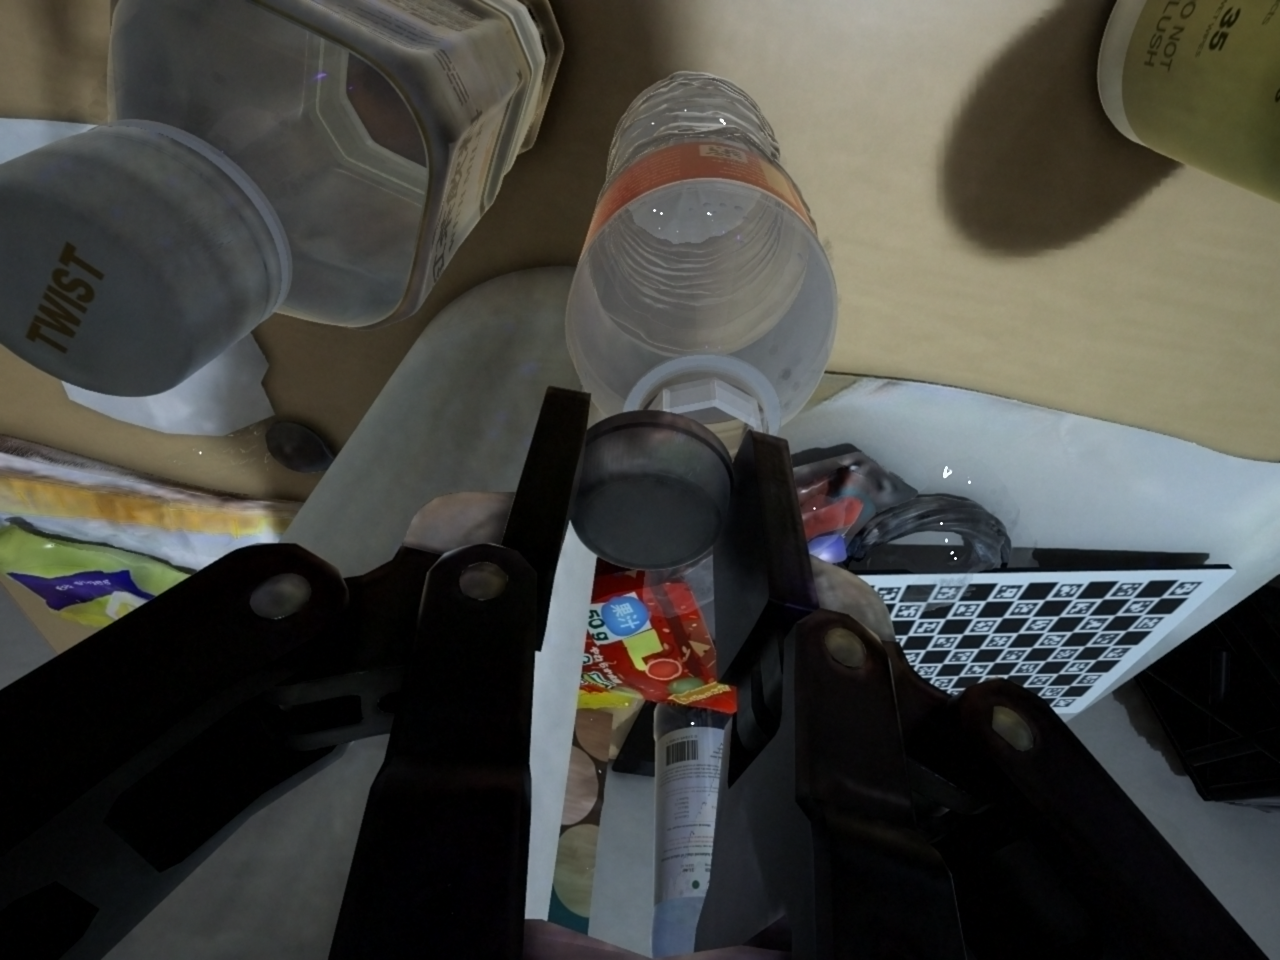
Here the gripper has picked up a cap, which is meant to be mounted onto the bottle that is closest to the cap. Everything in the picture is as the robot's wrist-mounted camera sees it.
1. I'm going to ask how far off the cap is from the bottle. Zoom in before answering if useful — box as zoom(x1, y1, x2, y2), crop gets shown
zoom(440, 220, 870, 650)
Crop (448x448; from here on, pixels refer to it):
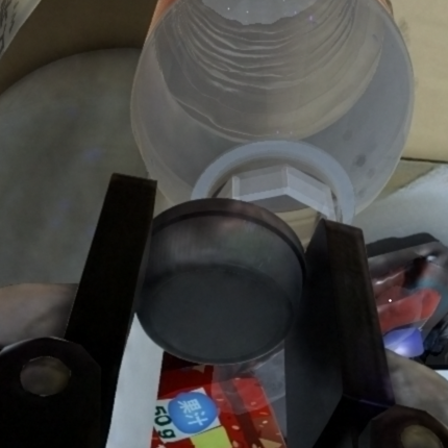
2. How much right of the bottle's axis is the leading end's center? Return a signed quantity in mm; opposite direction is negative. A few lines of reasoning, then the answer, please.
Leading end at [219, 267], bottle at [273, 244]
Gap along the axis ≈ 6.5 mm
Pushed straight on, it lands at [220, 243]
Its miss has a component of 52.7 px left
Scale that way ≈ 5.62 px/mm
Offset = 52.7 / 5.62 = 9.4 mm
=> -9.4
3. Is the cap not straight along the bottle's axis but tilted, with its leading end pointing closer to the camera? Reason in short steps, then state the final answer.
If it were straight, the cap would be seen about 41° from end-on
It's seen about 45° from end-on
Its back end leans 45 - 41 = 4° farther from the camera, so its leading end points closer to the camera
=> Yes
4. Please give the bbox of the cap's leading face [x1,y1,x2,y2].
[133, 198, 305, 323]
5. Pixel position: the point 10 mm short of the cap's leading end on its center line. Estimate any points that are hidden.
[215, 311]
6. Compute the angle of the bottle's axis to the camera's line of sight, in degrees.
39
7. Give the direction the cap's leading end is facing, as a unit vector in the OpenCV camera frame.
[0.07, -0.70, 0.71]
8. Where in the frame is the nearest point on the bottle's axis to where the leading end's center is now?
[274, 268]
